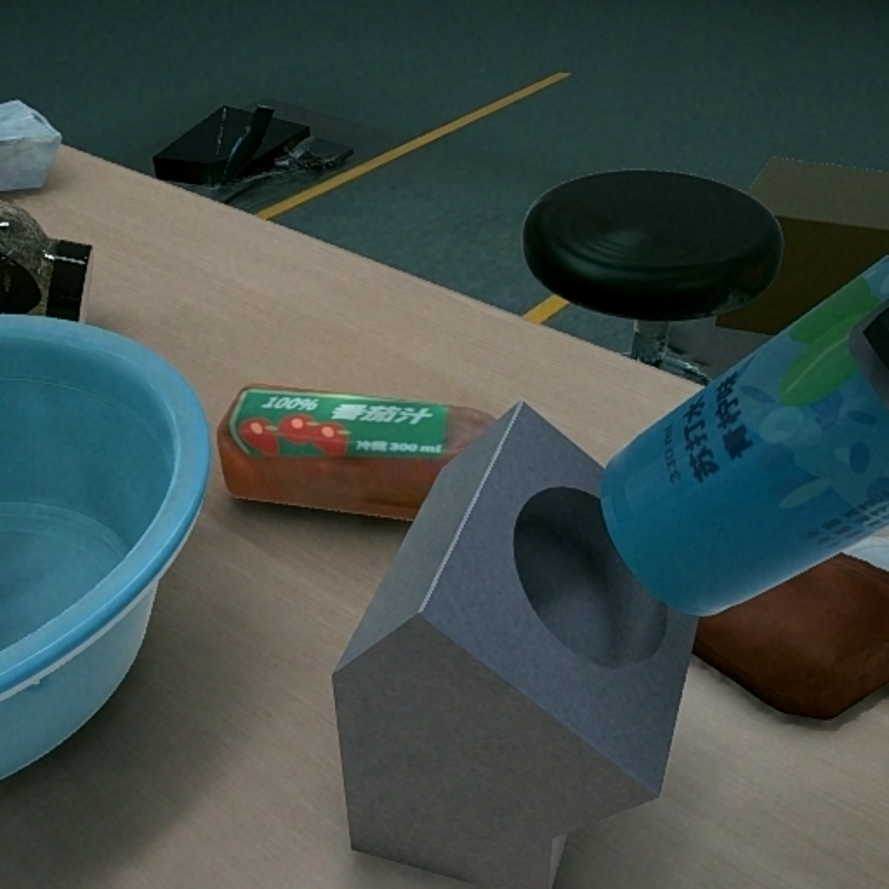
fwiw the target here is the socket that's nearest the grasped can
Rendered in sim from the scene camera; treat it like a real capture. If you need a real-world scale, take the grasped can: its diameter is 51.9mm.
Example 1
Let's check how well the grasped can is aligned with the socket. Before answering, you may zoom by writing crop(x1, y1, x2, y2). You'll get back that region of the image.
crop(339, 170, 889, 720)
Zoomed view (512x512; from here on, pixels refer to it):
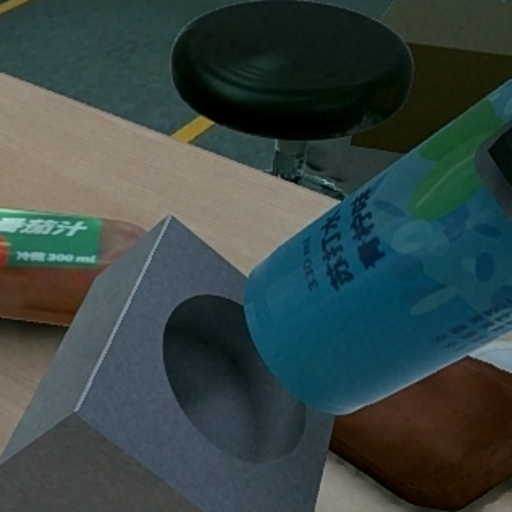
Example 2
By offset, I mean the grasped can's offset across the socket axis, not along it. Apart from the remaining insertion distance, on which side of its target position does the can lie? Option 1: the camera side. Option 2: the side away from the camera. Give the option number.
2
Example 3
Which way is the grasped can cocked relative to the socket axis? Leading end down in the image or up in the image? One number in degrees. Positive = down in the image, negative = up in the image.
0
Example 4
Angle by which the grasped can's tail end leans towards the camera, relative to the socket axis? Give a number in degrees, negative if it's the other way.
0
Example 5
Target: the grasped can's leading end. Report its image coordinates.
(309, 333)
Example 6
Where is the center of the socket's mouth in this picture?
(236, 375)
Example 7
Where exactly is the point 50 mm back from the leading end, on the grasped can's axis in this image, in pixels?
(444, 251)
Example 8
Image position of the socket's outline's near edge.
(182, 410)
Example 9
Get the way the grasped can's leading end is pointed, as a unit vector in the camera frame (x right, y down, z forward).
[-0.55, 0.48, 0.68]
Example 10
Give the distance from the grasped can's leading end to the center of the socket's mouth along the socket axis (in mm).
25.0 mm
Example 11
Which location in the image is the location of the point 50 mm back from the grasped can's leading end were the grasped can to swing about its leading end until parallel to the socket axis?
(442, 249)
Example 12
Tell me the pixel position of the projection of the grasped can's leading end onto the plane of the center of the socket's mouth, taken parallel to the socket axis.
(254, 368)
